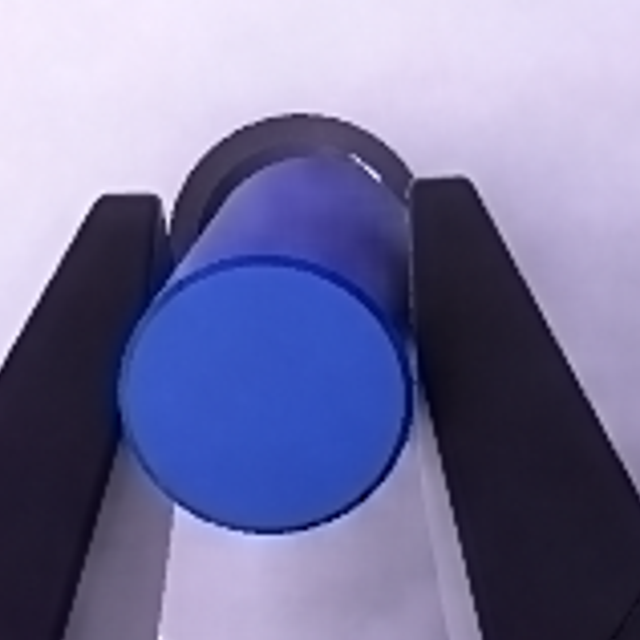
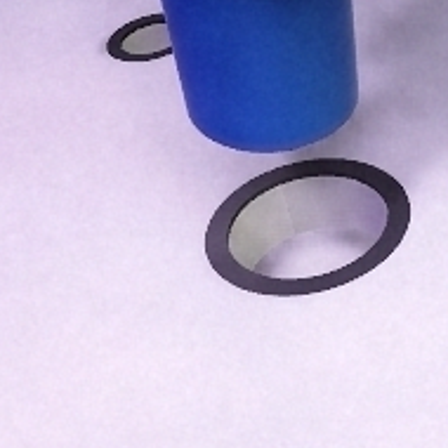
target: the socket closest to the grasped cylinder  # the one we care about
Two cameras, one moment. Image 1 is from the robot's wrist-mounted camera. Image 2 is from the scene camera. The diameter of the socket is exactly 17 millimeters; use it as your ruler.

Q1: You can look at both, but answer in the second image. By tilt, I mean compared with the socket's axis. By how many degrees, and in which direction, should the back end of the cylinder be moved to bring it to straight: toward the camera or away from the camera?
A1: 7.0°, away from the camera
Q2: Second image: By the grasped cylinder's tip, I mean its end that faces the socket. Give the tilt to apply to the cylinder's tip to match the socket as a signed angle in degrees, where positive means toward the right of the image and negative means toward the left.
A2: +5.4°
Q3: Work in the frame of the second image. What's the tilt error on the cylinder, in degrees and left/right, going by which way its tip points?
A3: 5.4° left
